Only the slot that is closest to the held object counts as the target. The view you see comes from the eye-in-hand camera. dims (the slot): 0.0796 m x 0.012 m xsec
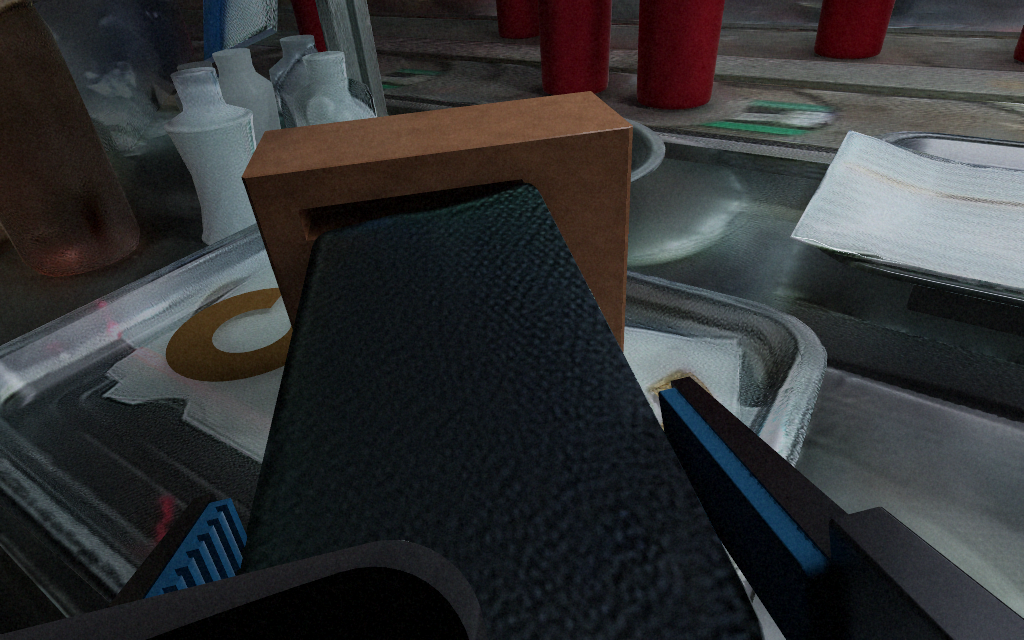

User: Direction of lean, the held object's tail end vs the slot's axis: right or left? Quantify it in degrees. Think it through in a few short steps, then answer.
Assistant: Leading end at [428, 216]
50 mm back along its center line: [437, 297]
If it were straight, that would be at [441, 291]
The difference has a component of 4.7 px left
At about 3.66 px/mm, that's 4.7 / 3.66 = 1.3 mm
Its tail end leans asin(1.3 / 50) = 1° that way, so its leading end points right
=> Left, 1°
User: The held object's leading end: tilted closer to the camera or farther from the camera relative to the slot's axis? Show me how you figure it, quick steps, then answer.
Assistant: If it were straight, the held object would be seen about 24° from end-on
It's seen about 26° from end-on
Its tail end leans 26 - 24 = 2° farther from the camera, so its leading end points closer to the camera
=> Closer
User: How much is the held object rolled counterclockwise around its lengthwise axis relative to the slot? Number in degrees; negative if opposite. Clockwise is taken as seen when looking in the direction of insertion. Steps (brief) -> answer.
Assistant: Across its leading end, its midline runs from [327, 241] to [528, 192]
Matched to the slot, that would run from [323, 230] to [530, 203]
So it's rolled about 7° counterclockwise
=> 7
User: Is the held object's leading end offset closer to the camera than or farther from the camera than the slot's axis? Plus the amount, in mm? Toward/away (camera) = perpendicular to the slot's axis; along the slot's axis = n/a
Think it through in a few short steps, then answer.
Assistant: Leading end at [428, 216], slot at [415, 209]
Gap along the axis ≈ 11.6 mm
Pushed straight in, it lands at [426, 203]
Its miss has a component of 4.6 px closer to the camera
Scale that way ≈ 2.63 px/mm
Offset = 4.6 / 2.63 = 1.7 mm
=> Closer, 1.7 mm
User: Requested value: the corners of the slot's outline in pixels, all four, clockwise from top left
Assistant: [297, 209], [523, 178], [525, 209], [306, 240]
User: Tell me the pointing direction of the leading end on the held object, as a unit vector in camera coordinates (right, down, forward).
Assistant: [-0.16, -0.58, 0.80]
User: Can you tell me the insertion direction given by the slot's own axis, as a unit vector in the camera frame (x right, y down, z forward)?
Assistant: [-0.18, -0.55, 0.82]
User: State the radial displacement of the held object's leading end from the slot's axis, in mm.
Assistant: 4.4 mm
